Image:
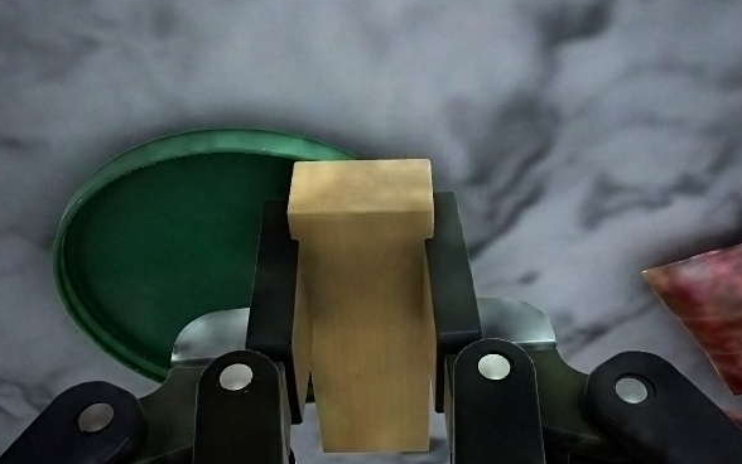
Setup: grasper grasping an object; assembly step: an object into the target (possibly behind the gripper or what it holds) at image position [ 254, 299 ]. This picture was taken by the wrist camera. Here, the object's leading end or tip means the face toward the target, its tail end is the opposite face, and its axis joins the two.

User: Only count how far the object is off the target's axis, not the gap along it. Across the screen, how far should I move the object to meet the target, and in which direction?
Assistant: 25.3 mm to the left

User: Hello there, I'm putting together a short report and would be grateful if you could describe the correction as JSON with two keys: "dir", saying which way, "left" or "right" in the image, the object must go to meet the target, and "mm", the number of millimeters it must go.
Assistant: {"dir": "left", "mm": 25.3}

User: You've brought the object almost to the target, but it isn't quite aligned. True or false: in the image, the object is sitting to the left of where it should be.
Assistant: False

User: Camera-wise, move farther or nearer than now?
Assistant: Farther

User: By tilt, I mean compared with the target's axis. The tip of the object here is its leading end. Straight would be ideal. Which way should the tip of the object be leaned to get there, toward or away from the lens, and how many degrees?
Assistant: Toward the lens, 2°

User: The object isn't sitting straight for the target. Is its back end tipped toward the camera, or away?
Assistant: Toward
